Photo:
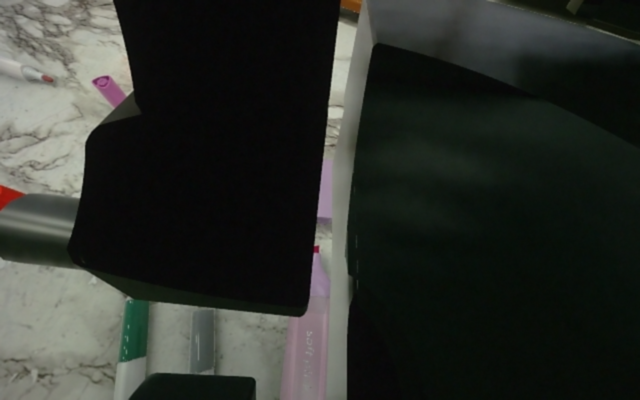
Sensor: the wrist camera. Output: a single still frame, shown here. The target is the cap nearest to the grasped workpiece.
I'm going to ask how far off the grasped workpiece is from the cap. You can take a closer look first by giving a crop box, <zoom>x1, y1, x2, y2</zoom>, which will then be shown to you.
<zoom>260, 200, 380, 320</zoom>
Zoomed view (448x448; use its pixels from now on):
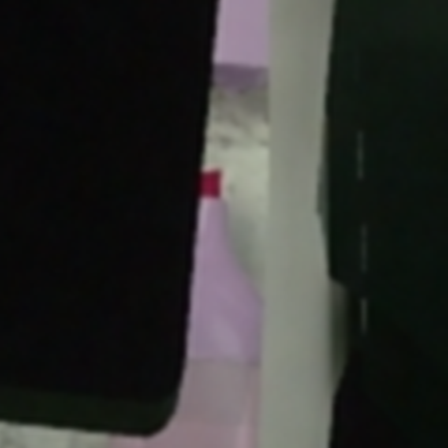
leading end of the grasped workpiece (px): (210, 167)
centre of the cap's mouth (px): (240, 76)
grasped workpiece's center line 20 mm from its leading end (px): (201, 287)
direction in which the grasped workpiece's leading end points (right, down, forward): [0.07, -0.91, 0.40]
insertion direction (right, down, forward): [0.07, -0.93, 0.35]
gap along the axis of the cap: 17 mm
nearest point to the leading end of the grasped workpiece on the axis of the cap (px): (234, 171)
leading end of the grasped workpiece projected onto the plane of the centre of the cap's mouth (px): (217, 70)
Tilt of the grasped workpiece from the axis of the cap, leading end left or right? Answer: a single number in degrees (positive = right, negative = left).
0.0
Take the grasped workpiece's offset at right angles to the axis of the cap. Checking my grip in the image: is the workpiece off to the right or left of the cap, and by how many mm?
Left, 4 mm
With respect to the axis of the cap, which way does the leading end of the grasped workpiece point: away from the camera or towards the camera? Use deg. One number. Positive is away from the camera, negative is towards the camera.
3.1
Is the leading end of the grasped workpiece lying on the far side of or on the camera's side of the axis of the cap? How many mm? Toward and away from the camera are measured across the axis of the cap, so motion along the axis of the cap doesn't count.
Unclear from this view: probably between 5 mm to the camera's side and 6 mm to the far side. A closer look or another angle would help.
